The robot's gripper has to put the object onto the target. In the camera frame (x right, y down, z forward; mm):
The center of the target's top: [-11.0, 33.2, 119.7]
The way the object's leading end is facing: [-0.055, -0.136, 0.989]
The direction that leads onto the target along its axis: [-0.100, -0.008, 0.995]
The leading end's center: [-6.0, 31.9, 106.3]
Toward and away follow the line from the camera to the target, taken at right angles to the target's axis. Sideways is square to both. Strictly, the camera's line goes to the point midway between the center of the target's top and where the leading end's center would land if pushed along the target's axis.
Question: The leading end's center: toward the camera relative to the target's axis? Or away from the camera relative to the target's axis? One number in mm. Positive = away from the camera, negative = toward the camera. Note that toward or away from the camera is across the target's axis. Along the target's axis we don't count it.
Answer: -1.1
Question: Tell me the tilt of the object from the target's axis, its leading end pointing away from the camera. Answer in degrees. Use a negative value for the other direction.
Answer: -7
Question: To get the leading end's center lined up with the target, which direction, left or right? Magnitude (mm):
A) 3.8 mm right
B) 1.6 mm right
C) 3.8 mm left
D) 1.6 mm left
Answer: C
